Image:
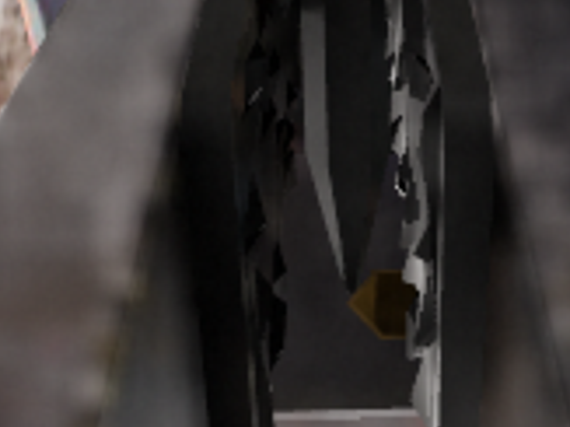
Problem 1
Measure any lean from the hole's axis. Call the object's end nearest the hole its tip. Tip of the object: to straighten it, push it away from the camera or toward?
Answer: Away
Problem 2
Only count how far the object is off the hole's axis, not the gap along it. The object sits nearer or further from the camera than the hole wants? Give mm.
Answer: Nearer, 3 mm.
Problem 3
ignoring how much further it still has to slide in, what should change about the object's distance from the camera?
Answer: make it farther
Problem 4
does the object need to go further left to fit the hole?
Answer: no
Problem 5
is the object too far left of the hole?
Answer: yes
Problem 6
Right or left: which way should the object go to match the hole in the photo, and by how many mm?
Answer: Right, 5 mm
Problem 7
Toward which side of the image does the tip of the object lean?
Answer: Right
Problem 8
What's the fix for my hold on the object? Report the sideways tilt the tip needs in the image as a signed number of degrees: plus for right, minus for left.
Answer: -3°
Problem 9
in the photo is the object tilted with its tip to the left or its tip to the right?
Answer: right
